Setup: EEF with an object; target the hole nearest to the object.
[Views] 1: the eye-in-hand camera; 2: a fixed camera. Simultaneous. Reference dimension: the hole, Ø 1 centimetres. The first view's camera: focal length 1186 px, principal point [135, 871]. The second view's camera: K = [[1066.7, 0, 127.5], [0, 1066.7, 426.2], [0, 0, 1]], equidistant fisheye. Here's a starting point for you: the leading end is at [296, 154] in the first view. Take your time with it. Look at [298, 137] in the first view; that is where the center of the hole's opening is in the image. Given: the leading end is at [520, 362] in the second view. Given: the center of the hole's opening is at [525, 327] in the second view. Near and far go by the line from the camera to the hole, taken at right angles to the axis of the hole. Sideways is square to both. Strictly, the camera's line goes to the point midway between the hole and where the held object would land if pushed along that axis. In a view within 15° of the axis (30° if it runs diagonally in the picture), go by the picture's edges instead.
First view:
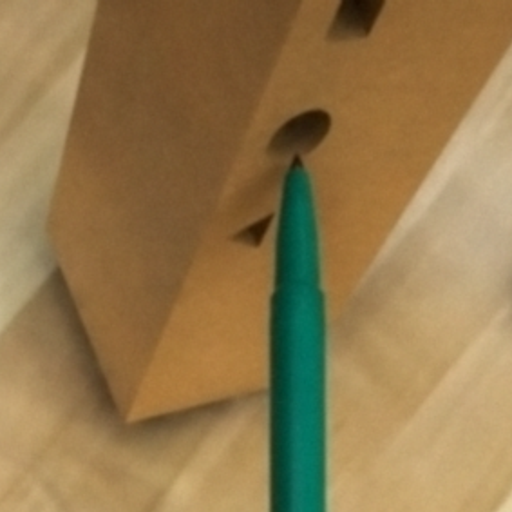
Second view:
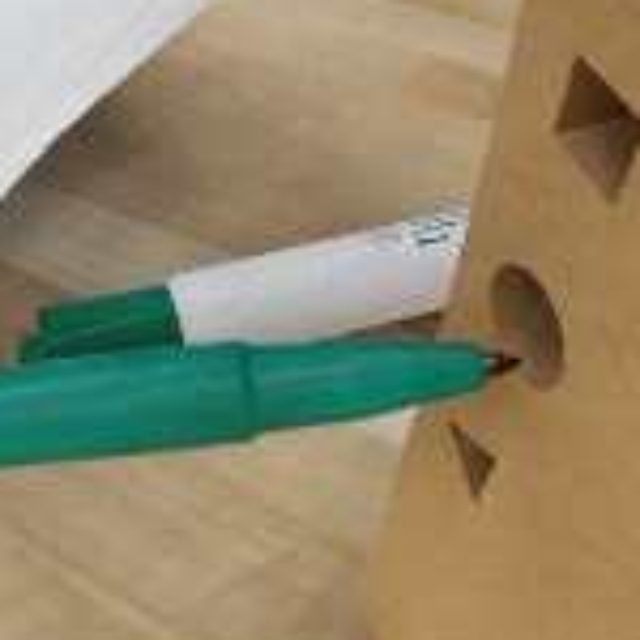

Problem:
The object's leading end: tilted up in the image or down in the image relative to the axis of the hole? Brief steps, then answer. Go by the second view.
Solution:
Leading end at [520, 362]
30 mm back along its center line: [139, 403]
If it were straight, that would be at [157, 492]
The difference has a component of 93.4 px up in the image
At about 13.45 px/mm, that's 93.4 / 13.45 = 6.9 mm
Its rear end leans asin(6.9 / 30) = 13° that way, so its leading end points down in the image
Final answer: down
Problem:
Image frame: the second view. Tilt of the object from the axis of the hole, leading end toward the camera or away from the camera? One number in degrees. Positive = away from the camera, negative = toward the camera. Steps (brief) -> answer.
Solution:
If it were straight, the object would be seen about 62° from end-on
It's seen about 79° from end-on
Its rear end leans 79 - 62 = 17° away from the camera, so its leading end points toward the camera
Final answer: -17
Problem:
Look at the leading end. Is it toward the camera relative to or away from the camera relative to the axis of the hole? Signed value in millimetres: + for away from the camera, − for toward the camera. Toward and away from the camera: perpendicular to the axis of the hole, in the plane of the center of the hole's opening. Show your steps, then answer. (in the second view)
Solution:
The second view: leading end at [520, 362], hole at [525, 327]
The first view: leading end at [296, 154], hole at [298, 137]
Let g be the gap along the axis, d the offset away from the second view's camera, and s the offset downward in the second view
s ≈ 2.3 mm
In the second view it looks 1.3 mm out along the axis: 0.87 g + 0.49 d - 0.01 s = 1.3
In the first view it looks -1.1 mm across the axis (right is positive): -0.91 d + 0.42 s = -1.1
Solving: g = 0.2 mm, d = 2.3 mm
Final answer: 2.3
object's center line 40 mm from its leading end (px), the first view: [297, 422]
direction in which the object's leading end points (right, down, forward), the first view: [0.00, -1.00, 0.03]
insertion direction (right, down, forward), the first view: [-0.36, -0.93, 0.08]
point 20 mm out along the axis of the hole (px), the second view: [288, 411]
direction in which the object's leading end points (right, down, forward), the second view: [0.98, -0.10, -0.18]
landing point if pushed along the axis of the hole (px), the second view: [522, 361]
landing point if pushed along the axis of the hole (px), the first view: [296, 153]
